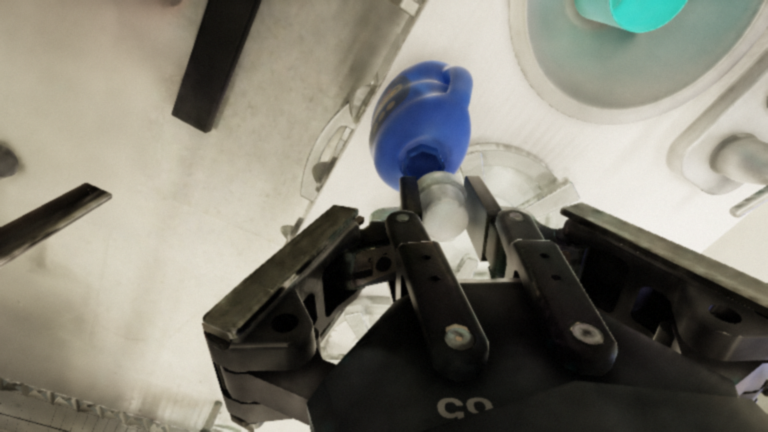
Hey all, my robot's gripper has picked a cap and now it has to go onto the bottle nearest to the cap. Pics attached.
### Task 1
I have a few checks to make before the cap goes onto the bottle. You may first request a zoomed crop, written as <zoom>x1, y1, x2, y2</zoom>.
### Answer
<zoom>360, 150, 500, 290</zoom>
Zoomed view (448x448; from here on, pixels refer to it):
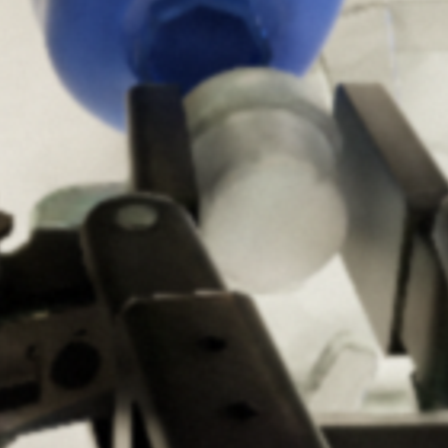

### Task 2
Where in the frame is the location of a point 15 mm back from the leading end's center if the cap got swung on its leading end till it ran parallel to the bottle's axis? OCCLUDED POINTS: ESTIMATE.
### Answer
(259, 191)

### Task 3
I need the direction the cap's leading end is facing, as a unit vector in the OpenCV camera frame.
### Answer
[-0.02, -0.52, 0.85]

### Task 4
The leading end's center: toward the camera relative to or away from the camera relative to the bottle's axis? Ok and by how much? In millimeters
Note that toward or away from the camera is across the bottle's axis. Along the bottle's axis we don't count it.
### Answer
12 mm away

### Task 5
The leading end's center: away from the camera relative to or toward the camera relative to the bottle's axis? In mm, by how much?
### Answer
12 mm away

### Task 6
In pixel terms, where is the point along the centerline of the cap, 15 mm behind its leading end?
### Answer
(264, 196)

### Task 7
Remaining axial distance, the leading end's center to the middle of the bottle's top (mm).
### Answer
5 mm

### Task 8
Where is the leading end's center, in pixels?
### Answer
(248, 142)

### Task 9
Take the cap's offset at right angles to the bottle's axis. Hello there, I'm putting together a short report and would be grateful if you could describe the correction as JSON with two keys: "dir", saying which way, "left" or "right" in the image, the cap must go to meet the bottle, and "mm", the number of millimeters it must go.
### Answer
{"dir": "left", "mm": 4}

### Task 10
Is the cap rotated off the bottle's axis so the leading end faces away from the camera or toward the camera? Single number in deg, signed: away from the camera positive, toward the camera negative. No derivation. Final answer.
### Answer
-3.4

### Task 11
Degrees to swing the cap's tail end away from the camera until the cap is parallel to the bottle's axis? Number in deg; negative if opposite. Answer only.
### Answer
-3.4

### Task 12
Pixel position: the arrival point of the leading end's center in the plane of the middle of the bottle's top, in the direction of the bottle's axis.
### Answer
(245, 129)

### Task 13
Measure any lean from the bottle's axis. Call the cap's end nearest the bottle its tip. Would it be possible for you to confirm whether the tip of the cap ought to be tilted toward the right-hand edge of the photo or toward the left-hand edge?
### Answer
It ought to be tilted toward the right-hand edge.

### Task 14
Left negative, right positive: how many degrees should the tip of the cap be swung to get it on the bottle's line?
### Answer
2.3°
